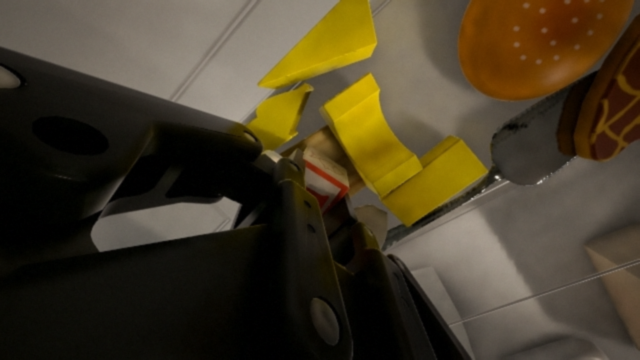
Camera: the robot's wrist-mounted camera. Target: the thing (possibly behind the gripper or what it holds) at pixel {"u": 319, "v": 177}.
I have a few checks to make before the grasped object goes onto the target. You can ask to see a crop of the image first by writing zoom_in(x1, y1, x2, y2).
zoom_in(240, 90, 430, 280)
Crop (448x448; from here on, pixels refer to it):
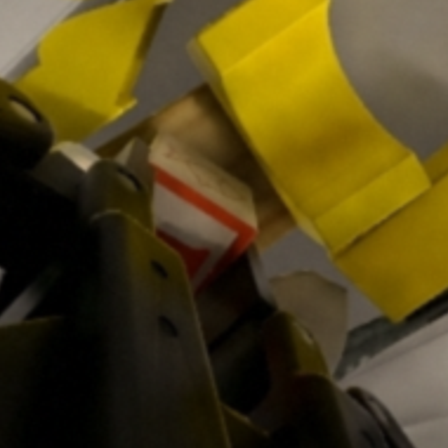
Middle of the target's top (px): x=186, y=205
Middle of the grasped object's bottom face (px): x=178, y=200
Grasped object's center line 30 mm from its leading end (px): x=168, y=244
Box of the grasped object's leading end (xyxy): [106, 127, 251, 265]
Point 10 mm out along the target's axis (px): x=182, y=218
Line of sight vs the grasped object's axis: 20 degrees
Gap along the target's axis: 3.0 mm
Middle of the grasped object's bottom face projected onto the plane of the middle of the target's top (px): x=179, y=196
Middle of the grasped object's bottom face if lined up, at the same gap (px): x=185, y=209
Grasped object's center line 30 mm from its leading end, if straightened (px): x=160, y=243

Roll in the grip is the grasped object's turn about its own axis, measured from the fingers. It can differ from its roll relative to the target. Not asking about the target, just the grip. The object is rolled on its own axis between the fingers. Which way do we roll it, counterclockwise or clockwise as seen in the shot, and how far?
Clockwise, 10°

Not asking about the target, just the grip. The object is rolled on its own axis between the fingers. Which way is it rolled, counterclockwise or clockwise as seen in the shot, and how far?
Counterclockwise, 10°

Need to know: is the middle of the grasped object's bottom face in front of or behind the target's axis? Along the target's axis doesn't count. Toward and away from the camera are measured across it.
In front

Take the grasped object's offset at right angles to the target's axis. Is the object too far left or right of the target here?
left

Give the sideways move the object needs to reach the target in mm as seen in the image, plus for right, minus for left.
+2.9 mm

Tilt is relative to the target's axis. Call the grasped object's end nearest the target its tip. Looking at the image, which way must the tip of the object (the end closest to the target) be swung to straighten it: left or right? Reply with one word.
right

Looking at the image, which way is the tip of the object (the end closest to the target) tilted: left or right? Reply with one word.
left
